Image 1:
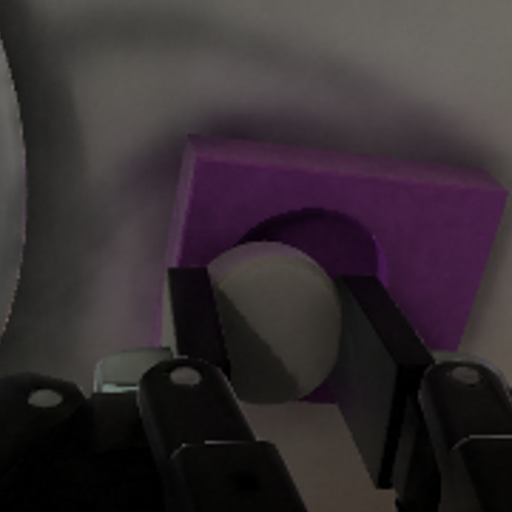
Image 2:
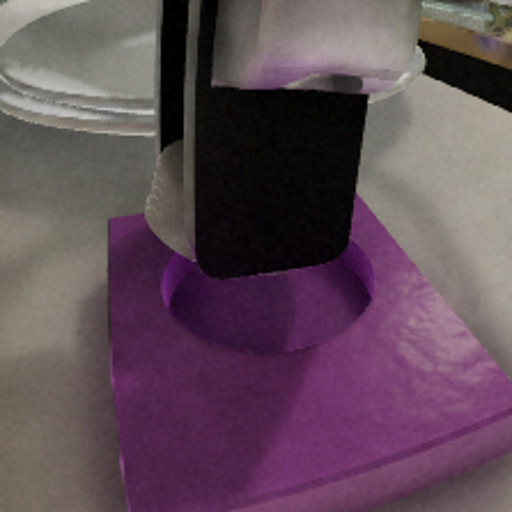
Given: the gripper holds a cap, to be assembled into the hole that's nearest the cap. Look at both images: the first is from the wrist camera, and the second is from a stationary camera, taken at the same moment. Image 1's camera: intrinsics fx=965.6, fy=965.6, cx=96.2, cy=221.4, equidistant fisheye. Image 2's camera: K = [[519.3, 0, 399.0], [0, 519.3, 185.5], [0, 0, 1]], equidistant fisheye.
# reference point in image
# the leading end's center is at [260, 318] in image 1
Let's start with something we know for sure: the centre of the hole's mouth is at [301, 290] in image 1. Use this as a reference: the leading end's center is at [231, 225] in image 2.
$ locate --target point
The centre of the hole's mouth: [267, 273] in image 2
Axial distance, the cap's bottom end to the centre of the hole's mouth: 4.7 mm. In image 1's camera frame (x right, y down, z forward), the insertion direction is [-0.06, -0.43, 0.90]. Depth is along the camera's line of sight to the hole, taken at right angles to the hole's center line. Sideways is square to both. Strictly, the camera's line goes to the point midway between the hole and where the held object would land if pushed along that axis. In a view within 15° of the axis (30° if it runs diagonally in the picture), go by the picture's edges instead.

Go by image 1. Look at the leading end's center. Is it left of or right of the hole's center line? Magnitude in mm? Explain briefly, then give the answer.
Leading end at [260, 318], hole at [301, 290]
Gap along the axis ≈ 4.7 mm
Pushed straight in, it lands at [255, 305]
Its miss has a component of 48.5 px left
Scale that way ≈ 5.34 px/mm
Offset = 48.5 / 5.34 = 9.1 mm
So: Left, 9.1 mm
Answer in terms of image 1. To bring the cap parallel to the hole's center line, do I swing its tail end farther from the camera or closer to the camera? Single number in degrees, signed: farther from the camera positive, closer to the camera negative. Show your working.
If it were straight, the cap would be seen about 34° from end-on
It's seen about 19° from end-on
Its tail end leans 34 - 19 = 15° closer to the camera, so its leading end points farther from the camera
So: +15
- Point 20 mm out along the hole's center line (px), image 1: [330, 348]
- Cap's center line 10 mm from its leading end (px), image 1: [273, 332]
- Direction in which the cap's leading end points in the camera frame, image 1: [-0.06, -0.14, 0.99]
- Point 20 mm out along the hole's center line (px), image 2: [263, 159]
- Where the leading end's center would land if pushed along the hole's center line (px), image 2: [233, 248]
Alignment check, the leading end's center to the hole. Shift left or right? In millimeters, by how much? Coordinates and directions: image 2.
Right, 5.4 mm
